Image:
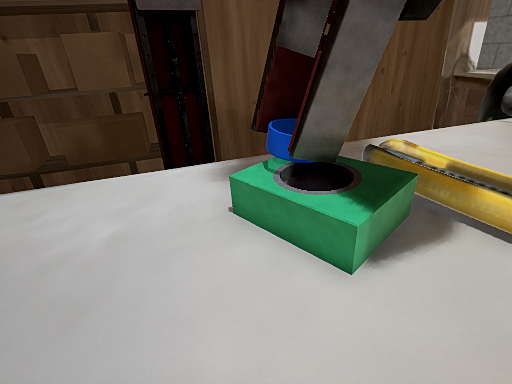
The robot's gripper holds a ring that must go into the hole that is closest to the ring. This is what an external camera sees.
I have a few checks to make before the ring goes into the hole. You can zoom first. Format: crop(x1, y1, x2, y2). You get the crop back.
crop(210, 110, 370, 270)
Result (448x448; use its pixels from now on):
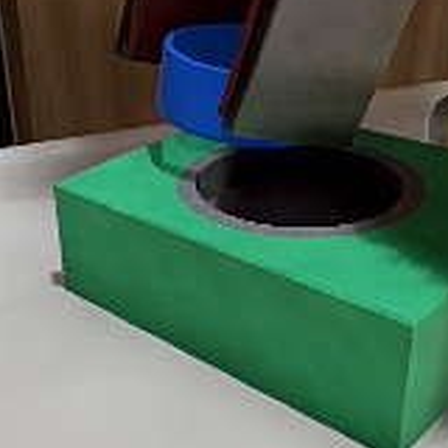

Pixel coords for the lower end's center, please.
(244, 111)

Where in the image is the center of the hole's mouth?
(297, 181)

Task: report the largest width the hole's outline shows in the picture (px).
208 px

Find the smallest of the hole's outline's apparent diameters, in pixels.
82 px

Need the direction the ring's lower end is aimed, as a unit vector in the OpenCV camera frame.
[-0.05, 0.87, 0.50]

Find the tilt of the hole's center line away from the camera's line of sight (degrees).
66 deg

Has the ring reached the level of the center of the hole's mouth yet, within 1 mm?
No

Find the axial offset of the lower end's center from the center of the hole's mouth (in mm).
8.2 mm

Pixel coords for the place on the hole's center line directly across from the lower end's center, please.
(298, 137)

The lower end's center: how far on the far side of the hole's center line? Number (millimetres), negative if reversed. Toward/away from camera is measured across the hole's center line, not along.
13.6

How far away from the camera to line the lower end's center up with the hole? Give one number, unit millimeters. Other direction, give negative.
-13.6

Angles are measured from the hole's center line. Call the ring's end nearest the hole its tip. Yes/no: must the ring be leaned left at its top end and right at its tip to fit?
yes

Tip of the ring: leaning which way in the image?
Left
